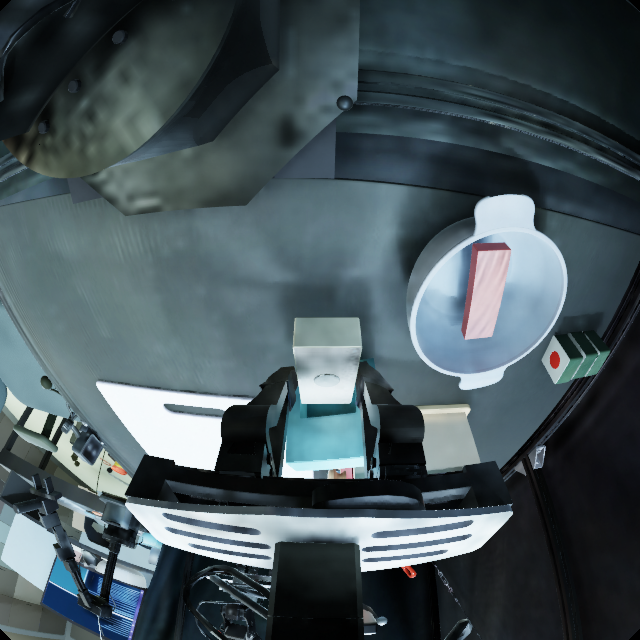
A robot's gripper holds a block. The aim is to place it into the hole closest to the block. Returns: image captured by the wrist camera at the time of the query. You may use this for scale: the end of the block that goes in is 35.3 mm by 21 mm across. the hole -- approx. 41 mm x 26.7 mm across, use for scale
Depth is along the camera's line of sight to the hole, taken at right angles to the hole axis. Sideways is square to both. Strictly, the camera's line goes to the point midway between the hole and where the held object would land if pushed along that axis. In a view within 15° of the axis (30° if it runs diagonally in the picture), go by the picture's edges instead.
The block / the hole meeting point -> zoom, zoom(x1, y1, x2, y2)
zoom(250, 290, 400, 440)
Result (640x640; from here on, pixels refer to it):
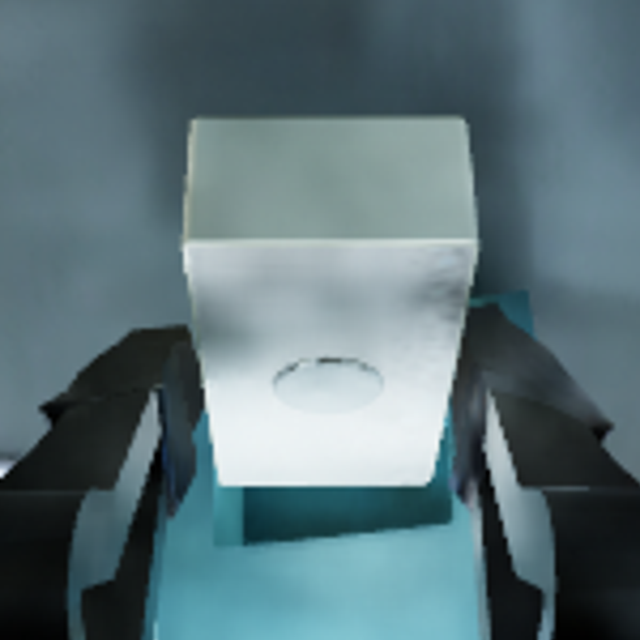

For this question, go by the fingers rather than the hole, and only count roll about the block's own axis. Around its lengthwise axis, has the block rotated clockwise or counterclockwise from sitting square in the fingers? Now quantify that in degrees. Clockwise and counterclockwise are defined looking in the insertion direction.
0 deg

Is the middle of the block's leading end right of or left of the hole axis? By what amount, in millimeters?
1.7 mm right

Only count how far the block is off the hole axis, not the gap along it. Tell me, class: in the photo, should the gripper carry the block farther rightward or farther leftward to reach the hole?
It should carry it farther leftward.

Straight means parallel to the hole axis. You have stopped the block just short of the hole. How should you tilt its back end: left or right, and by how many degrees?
Left, 11°

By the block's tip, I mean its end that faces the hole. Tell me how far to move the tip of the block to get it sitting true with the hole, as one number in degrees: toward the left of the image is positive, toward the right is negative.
-11°

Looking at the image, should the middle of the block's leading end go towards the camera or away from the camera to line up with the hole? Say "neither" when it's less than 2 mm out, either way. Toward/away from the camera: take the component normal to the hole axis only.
Towards

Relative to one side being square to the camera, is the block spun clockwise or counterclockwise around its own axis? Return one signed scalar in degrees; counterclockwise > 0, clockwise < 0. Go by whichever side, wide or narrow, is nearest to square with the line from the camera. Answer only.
2

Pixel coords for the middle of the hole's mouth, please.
[329, 466]

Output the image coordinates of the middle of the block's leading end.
[324, 431]

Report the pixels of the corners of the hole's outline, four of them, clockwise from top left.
[215, 412], [441, 384], [453, 523], [213, 548]

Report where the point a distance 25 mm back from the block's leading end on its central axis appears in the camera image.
[326, 356]

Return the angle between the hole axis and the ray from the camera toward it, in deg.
28

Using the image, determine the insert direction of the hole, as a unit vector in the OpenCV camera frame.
[0.21, 0.64, 0.74]

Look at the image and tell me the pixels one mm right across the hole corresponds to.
5.8

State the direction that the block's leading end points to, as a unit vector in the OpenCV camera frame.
[0.00, 0.65, 0.76]

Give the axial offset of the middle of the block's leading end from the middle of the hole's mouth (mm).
6.7

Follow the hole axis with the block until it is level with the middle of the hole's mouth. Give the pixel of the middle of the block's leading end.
[332, 448]
